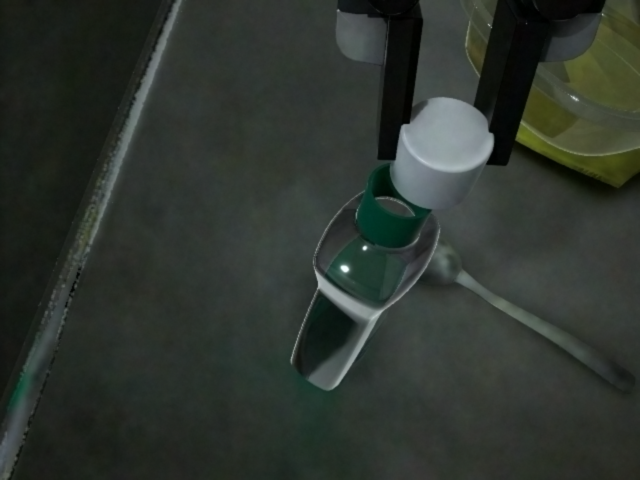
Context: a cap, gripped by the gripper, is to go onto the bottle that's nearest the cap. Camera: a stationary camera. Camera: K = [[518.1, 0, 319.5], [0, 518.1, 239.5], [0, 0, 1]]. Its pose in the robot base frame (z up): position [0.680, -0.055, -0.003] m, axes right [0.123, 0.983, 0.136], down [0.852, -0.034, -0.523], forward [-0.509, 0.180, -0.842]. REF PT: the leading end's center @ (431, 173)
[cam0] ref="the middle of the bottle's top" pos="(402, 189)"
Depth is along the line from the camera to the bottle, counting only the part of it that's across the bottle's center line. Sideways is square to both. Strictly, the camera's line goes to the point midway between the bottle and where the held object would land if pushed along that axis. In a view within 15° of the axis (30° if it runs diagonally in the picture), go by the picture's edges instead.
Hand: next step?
Swing the cap's upper end 3° to the right and 7° away from the viewer, pivoting on its leading end. Move the cap 5.3 mm to the left and 4.3 mm toward the viewer. Then push it straight on.
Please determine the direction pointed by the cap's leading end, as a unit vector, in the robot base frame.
[-0.08, 0.11, -0.99]
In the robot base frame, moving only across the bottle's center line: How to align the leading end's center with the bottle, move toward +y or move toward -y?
-y
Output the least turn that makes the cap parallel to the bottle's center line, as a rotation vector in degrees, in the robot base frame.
[-7, -4, 0]
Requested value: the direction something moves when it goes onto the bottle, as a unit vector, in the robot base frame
[0.00, 0.00, -1.00]
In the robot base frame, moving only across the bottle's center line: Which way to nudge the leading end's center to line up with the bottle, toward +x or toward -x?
+x
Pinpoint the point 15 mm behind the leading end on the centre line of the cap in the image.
(445, 139)
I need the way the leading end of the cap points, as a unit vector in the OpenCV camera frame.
[-0.03, 0.45, 0.89]
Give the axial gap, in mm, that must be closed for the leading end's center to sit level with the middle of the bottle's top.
6.3 mm
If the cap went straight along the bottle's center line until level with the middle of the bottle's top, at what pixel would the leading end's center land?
(424, 187)
